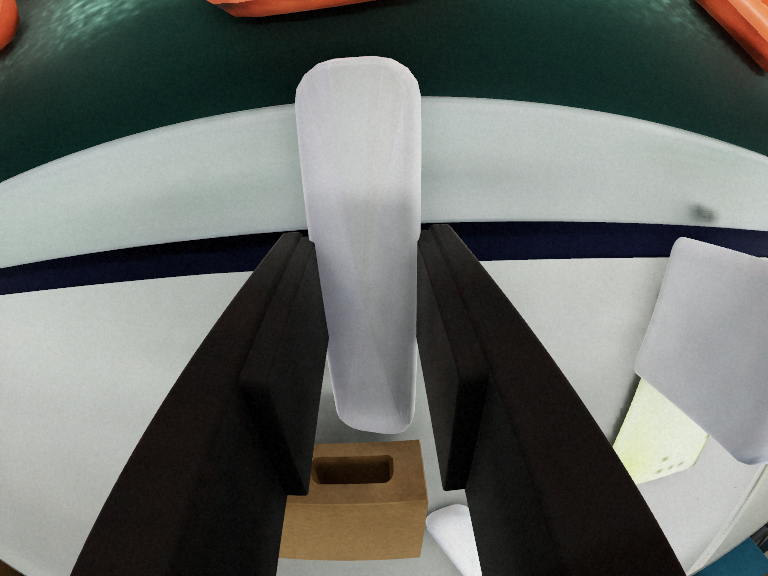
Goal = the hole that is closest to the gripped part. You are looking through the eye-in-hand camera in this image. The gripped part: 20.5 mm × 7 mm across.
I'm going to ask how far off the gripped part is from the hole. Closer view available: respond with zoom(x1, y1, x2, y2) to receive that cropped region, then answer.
zoom(120, 116, 580, 576)
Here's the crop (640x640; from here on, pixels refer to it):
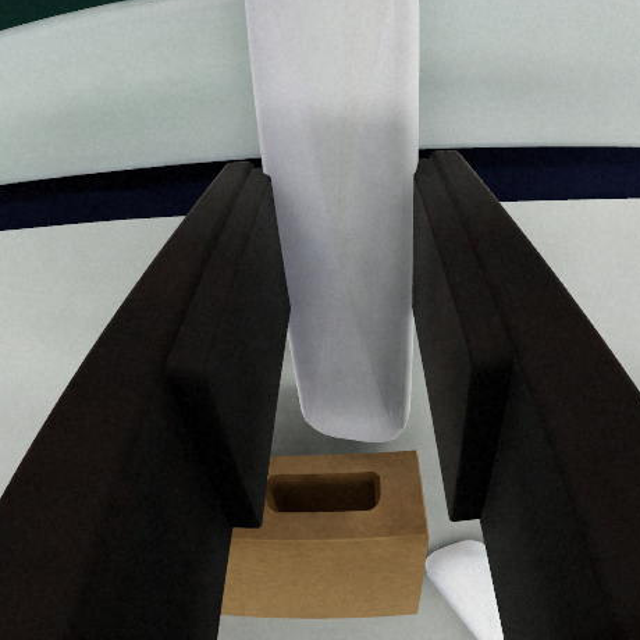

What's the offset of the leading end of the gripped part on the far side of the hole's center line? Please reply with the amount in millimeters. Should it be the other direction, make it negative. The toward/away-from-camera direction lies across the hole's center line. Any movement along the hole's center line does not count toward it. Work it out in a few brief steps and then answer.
Leading end at x=356, y=431, hole at x=322, y=492
Gap along the axis ≈ 6.6 mm
Pushed straight in, it lands at x=358, y=450
Its miss has a component of 37.8 px farther from the camera
Scale that way ≈ 4.01 px/mm
Offset = 37.8 / 4.01 = 9.4 mm
Answer: 9.4

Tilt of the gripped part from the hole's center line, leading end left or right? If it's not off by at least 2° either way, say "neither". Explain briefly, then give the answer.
Leading end at x=356, y=431
50 mm back along its center line: x=340, y=206
If it were straight, that would be at x=338, y=202
The difference has a component of 1.1 px right
At about 7.22 px/mm, that's 1.1 / 7.22 = 0.2 mm
Its back end leans asin(0.2 / 50) = 0° that way
Answer: neither

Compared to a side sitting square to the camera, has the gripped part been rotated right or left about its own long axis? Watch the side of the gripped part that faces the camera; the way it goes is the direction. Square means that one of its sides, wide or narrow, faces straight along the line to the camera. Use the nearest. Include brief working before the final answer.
Across its leading end, its midline runs from x=320, y=425 to x=393, y=435
Square to the camera, that would run from x=319, y=433 to x=393, y=428
So it's rolled about 15° left
Answer: Left

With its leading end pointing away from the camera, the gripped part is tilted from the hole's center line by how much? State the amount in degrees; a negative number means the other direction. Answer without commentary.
1

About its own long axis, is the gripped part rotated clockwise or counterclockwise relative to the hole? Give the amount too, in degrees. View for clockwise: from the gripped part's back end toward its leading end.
13° clockwise

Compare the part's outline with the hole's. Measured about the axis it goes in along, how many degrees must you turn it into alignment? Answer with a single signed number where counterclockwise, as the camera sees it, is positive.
+13 degrees

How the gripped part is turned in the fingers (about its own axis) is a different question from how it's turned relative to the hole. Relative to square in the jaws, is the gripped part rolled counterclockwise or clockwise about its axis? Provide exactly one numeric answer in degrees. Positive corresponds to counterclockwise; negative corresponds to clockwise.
-13
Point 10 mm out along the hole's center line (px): x=317, y=464
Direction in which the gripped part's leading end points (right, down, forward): [0.03, 0.85, 0.53]
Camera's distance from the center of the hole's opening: 10.3 cm
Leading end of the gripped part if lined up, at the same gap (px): x=319, y=474
